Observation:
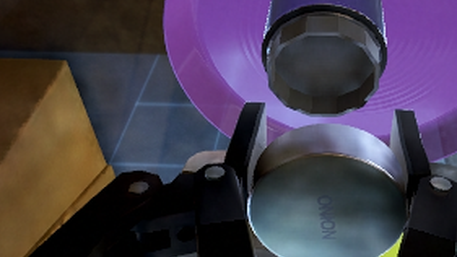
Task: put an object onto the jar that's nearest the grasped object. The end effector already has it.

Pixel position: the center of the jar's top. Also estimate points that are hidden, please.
(323, 77)
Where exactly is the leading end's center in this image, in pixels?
(327, 184)
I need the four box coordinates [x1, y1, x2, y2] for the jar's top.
[266, 31, 380, 117]
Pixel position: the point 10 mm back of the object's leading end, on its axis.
(327, 209)
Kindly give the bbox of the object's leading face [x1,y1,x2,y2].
[253, 122, 403, 237]
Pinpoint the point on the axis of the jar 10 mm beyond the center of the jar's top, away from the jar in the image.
(322, 98)
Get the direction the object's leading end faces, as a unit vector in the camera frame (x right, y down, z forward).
[0.04, -0.48, 0.88]
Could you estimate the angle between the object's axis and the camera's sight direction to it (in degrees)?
42 deg
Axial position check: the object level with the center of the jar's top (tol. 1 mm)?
no
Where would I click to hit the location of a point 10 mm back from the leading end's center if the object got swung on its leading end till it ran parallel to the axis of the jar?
(326, 214)
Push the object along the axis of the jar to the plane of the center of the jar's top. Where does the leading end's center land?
(330, 103)
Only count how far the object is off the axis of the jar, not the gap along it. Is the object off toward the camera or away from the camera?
away from the camera
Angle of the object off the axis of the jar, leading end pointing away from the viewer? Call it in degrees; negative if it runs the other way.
+11
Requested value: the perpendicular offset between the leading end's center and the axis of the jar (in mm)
11.8 mm
